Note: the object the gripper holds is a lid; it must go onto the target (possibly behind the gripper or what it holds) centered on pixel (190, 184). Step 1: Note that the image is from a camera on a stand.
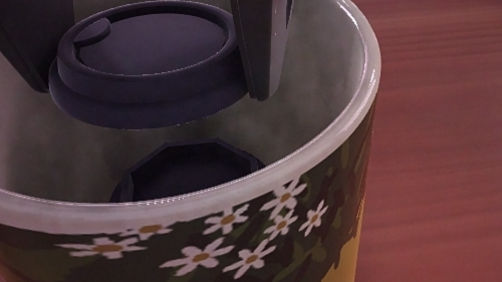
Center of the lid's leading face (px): (158, 72)
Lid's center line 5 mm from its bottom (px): (154, 47)
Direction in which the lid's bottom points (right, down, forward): [-0.01, 0.81, 0.58]
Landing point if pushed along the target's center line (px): (185, 192)
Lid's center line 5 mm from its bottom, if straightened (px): (153, 49)

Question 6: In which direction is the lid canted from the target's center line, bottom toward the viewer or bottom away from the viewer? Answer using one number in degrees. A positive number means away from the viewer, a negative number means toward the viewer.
-5

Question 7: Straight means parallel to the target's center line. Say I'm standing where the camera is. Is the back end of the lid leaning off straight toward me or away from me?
Away

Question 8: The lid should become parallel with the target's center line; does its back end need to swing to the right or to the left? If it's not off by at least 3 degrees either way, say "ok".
ok

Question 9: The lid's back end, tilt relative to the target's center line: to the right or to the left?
Right

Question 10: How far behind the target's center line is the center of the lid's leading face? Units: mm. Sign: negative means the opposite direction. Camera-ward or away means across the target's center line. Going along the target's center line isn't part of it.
-2

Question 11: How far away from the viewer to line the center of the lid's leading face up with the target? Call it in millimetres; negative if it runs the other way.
2

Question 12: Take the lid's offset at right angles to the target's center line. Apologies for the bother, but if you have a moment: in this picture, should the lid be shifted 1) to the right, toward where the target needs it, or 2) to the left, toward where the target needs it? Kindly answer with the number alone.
1
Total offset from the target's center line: 3 mm
